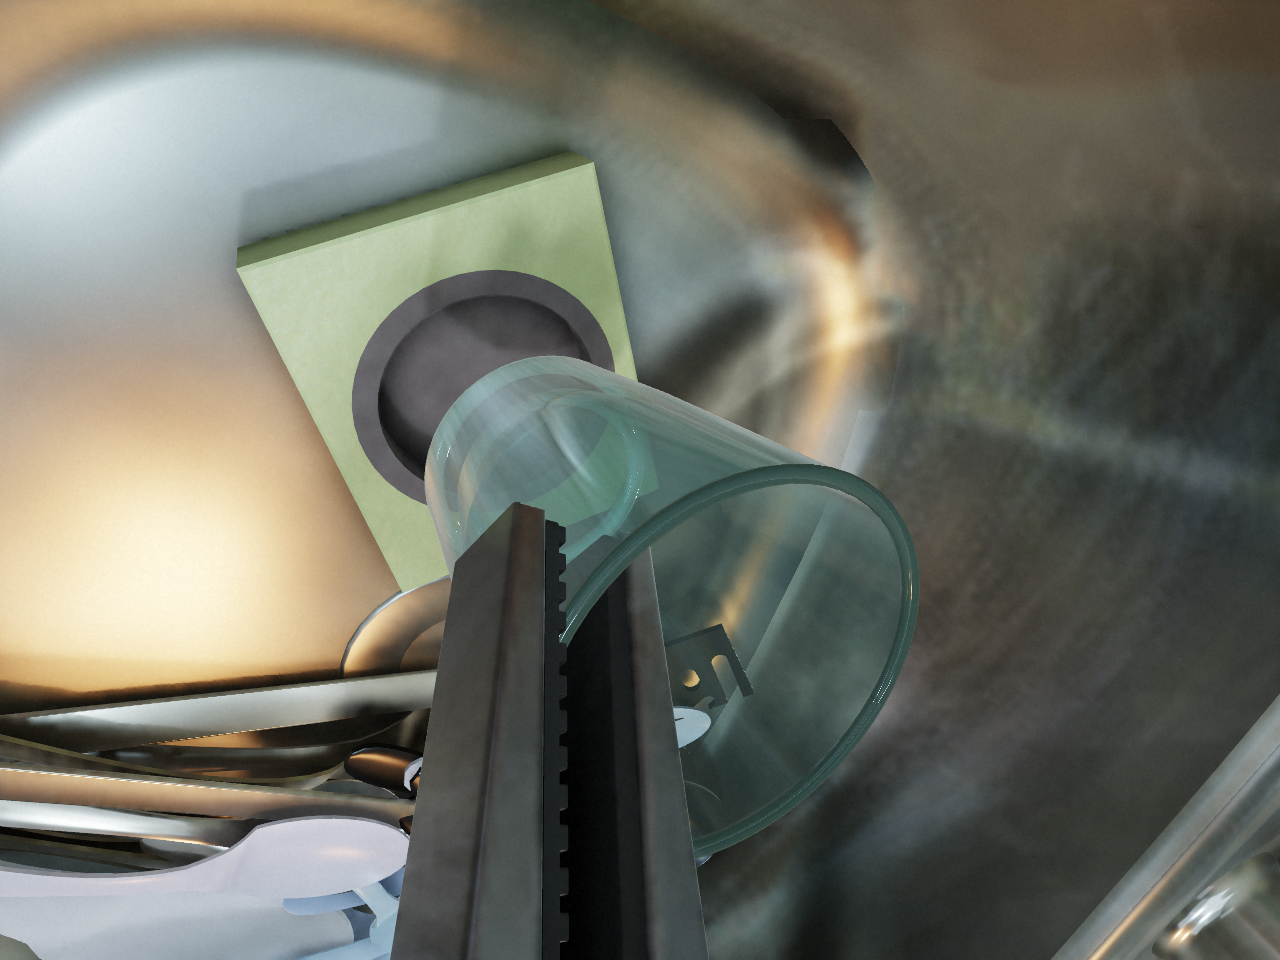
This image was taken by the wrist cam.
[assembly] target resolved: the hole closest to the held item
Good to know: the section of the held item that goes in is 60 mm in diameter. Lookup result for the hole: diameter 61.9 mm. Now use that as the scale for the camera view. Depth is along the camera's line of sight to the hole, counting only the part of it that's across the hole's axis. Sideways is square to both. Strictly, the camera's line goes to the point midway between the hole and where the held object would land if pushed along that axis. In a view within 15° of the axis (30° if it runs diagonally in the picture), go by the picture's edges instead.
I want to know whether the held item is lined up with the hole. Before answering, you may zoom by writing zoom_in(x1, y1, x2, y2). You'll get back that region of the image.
zoom_in(270, 120, 1040, 890)
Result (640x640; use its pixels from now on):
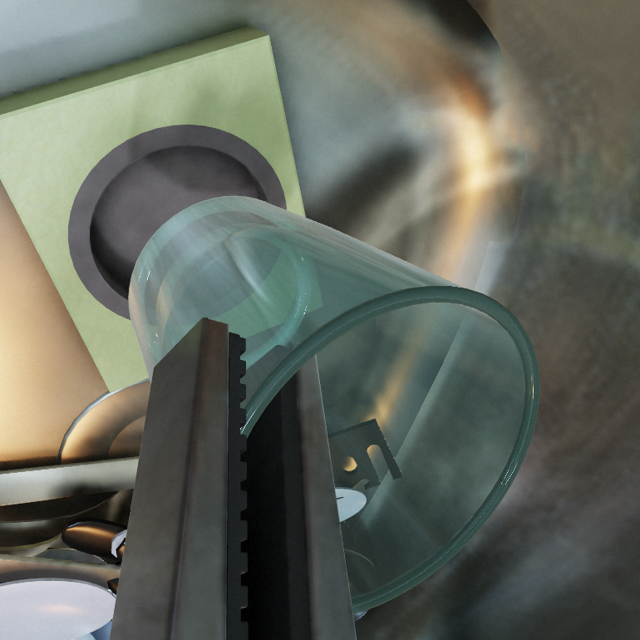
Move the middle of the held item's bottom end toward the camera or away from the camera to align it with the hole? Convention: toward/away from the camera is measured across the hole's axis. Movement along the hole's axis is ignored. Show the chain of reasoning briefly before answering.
Leading end at [223, 288], hole at [184, 233]
Gap along the axis ≈ 34.4 mm
Pushed straight in, it lands at [195, 239]
Its miss has a component of 9.8 px away from the camera
Scale that way ≈ 2.58 px/mm
Offset = 9.8 / 2.58 = 3.8 mm
=> toward
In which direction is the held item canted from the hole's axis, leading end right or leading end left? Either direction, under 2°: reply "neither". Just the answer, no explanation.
left
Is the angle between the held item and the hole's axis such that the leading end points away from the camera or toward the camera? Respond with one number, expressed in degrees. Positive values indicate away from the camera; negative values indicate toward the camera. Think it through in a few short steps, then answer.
Leading end at [223, 288]
50 mm back along its center line: [296, 364]
If it were straight, that would be at [283, 389]
The difference has a component of 12.6 px toward the camera
At about 2.97 px/mm, that's 12.6 / 2.97 = 4.2 mm
Its rear end leans asin(4.2 / 50) = 5° that way, so its leading end points away from the camera
=> 5
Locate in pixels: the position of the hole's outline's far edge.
[222, 298]
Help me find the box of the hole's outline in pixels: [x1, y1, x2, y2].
[89, 144, 269, 311]
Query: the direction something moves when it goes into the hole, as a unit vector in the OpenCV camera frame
[-0.39, -0.50, 0.77]
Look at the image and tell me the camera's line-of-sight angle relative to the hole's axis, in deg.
29
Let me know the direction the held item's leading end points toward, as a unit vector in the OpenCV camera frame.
[-0.46, -0.38, 0.80]
